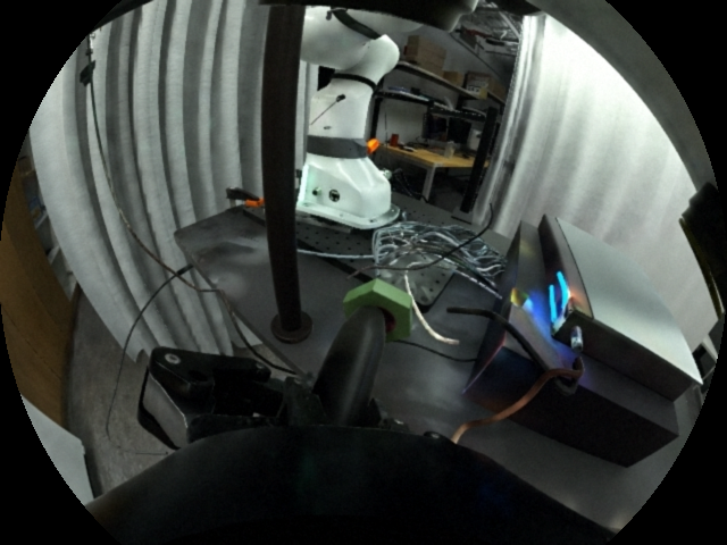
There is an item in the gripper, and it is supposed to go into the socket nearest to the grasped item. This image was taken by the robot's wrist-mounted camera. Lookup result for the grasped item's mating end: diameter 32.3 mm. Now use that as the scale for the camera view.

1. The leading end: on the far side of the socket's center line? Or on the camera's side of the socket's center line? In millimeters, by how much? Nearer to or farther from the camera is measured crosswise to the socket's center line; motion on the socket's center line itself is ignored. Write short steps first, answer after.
Leading end at [370, 314], socket at [376, 320]
Gap along the axis ≈ 2.0 mm
Pushed straight in, it lands at [370, 313]
Its miss has a component of 4.9 px towards the camera
Scale that way ≈ 0.78 px/mm
Offset = 4.9 / 0.78 = 6.3 mm
Answer: 6.3 mm to the camera's side

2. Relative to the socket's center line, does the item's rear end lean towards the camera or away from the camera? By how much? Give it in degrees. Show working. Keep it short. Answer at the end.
If it were straight, the item would be seen about 46° from end-on
It's seen about 45° from end-on
Its rear end leans 46 - 45 = 1° towards the camera, so its leading end points away from the camera
Answer: 1° towards

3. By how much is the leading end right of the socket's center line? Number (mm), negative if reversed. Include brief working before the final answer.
Leading end at [370, 314], socket at [376, 320]
Gap along the axis ≈ 2.0 mm
Pushed straight in, it lands at [370, 313]
Its miss has a component of 8.0 px left
Scale that way ≈ 1.13 px/mm
Offset = 8.0 / 1.13 = 7.1 mm
Answer: -7.1
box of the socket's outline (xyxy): [359, 306, 394, 333]
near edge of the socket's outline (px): [381, 307]
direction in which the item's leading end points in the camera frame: [0.26, -0.54, 0.80]
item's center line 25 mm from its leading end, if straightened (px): [362, 335]
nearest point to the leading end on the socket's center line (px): [376, 322]
